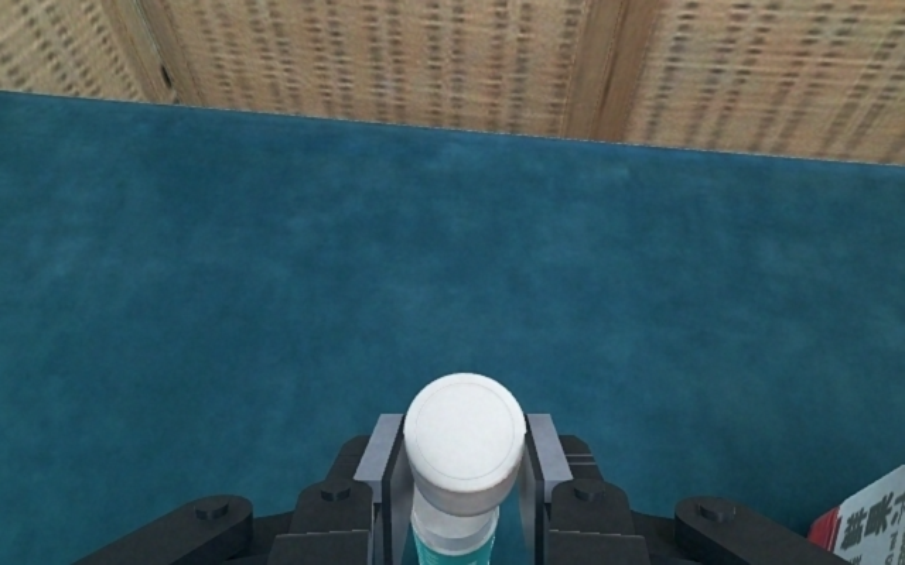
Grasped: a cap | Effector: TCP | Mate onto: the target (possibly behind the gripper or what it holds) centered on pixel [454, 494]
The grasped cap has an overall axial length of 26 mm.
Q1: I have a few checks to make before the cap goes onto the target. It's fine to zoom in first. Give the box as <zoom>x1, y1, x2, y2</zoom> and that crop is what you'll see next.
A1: <zoom>370, 375, 560, 565</zoom>
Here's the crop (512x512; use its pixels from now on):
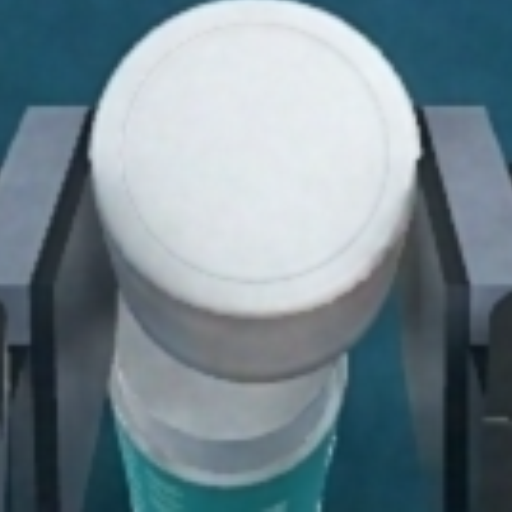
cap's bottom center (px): (254, 236)
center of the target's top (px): (226, 321)
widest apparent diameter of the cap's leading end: 287 px
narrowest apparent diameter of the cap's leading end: 283 px
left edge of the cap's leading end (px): (111, 235)
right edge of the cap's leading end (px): (398, 237)
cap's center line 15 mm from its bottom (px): (254, 188)
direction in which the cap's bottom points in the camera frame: [0.02, 0.49, 0.87]
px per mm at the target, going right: 10.5
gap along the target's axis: 17.9 mm
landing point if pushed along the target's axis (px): (253, 296)
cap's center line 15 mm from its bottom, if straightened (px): (256, 176)
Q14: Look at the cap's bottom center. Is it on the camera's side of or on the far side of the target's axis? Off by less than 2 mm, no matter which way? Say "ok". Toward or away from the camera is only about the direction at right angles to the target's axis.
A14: far side
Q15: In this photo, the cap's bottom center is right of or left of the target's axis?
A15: right
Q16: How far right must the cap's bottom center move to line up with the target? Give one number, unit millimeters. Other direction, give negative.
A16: -2.5
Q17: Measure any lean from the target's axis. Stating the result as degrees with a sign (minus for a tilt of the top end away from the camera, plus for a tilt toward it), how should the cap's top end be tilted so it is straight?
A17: -4°
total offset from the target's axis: 3.5 mm
